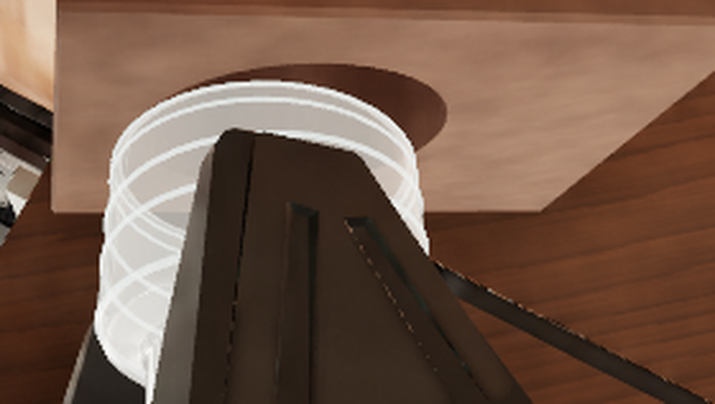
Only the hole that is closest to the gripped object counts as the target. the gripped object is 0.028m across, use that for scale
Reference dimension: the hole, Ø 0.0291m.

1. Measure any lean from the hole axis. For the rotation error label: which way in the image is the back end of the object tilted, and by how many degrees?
Left, 3.1°
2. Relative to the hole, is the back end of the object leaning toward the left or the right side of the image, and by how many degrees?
Toward the left side, 3.1 degrees
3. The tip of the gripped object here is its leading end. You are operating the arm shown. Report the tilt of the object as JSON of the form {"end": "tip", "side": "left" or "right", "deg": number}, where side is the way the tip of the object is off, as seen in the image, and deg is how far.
{"end": "tip", "side": "right", "deg": 3.1}
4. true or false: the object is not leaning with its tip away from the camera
false
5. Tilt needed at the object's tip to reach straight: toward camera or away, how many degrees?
Toward, 13.1°
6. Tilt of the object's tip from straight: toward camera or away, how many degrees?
Away, 13.1°
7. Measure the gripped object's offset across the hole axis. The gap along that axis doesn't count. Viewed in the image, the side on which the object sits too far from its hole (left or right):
Left
